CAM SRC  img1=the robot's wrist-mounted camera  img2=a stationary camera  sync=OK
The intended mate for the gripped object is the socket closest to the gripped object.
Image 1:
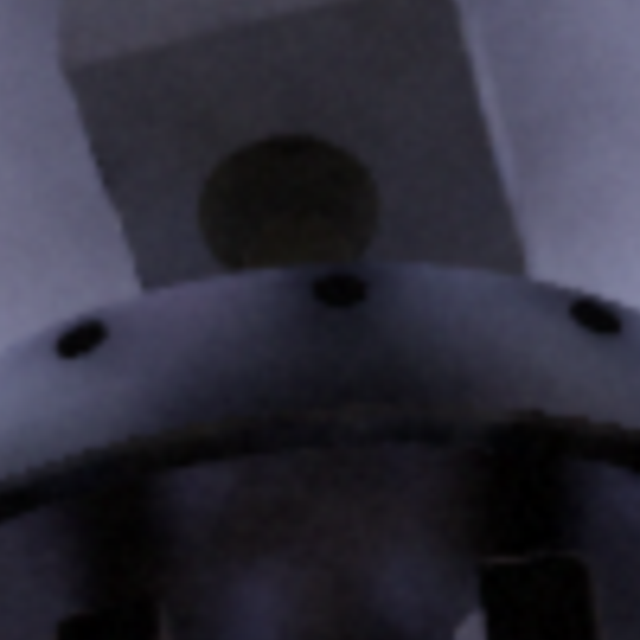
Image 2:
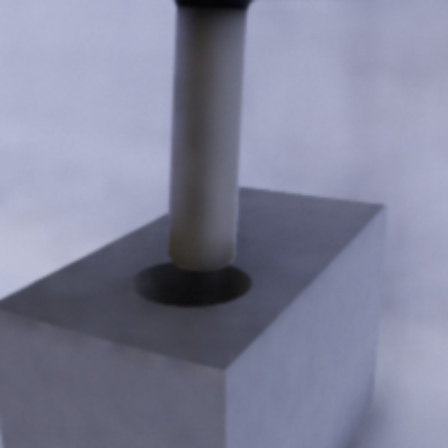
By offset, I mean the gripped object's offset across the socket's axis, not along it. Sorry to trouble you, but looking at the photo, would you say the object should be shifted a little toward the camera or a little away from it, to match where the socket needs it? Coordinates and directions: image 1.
toward

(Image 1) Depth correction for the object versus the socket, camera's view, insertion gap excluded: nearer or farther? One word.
nearer

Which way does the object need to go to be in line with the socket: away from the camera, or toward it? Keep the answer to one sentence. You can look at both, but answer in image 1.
It needs to go toward the camera.

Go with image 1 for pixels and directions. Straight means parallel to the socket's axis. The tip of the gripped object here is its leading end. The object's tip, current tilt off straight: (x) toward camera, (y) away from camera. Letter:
x

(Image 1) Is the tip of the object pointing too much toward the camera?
Yes

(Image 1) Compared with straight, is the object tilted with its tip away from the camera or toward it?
It's tilted with its tip toward the camera.
